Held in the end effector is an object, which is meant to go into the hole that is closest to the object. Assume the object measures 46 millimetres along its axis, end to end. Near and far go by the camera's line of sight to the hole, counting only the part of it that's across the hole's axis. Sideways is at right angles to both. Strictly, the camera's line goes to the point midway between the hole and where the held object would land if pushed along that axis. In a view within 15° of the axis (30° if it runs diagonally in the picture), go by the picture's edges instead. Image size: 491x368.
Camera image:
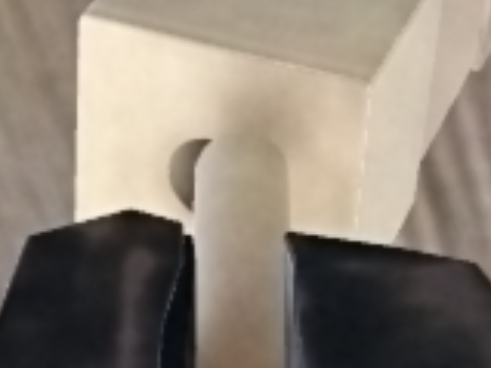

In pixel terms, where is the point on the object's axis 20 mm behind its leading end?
(241, 289)
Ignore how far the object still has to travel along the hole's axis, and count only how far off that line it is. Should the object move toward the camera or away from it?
away
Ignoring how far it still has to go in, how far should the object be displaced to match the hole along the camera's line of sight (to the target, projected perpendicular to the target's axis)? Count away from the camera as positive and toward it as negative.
+7 mm
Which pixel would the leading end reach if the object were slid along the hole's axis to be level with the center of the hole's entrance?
(262, 140)
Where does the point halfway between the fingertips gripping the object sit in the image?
(241, 358)
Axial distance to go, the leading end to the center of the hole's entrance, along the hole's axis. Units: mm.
6 mm
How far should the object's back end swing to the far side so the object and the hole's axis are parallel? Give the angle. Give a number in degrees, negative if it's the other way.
+12
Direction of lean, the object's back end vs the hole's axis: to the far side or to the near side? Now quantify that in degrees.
12 degrees to the near side
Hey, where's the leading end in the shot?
(242, 170)
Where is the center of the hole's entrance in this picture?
(213, 182)
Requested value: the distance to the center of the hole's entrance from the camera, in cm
21.2 cm
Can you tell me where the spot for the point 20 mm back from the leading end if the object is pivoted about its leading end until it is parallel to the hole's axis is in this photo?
(162, 288)
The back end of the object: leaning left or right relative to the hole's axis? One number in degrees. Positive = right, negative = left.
+16
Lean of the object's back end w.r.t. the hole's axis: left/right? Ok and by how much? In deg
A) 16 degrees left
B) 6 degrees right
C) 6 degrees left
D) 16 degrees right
D
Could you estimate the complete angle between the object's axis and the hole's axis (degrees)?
20
